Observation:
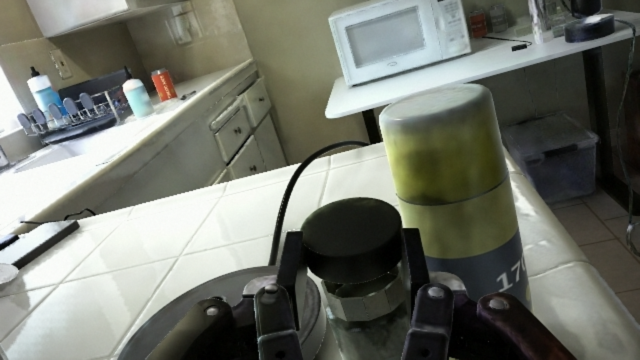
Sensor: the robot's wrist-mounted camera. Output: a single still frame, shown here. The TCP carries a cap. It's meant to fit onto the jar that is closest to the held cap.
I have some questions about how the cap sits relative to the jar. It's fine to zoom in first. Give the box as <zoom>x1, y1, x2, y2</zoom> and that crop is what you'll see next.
<zoom>310, 180, 460, 330</zoom>
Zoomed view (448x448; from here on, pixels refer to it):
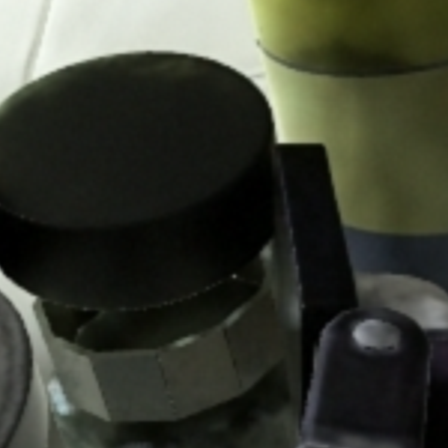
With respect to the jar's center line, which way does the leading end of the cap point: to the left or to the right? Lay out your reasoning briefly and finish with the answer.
Leading end at [134, 211]
10 mm back along its center line: [121, 156]
If it were straight, that would be at [115, 152]
The difference has a component of 4.7 px to the right
At about 6.97 px/mm, that's 4.7 / 6.97 = 0.7 mm
Its top leans asin(0.7 / 10) = 4° that way, so its leading end points to the left
Answer: left
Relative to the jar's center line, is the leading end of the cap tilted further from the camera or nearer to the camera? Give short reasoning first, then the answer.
Leading end at [134, 211]
10 mm back along its center line: [121, 156]
If it were straight, that would be at [115, 152]
The difference has a component of 4.7 px nearer to the camera
At about 3.1 px/mm, that's 4.7 / 3.1 = 1.5 mm
Its top leans asin(1.5 / 10) = 9° that way, so its leading end points further from the camera
Answer: further
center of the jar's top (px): [156, 279]
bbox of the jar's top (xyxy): [35, 210, 279, 358]
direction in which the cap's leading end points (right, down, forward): [0.21, 0.85, 0.47]
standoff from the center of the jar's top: 13.0 mm
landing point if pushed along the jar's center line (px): [157, 285]
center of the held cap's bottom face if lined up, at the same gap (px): [132, 205]
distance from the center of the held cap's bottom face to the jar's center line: 1.9 mm
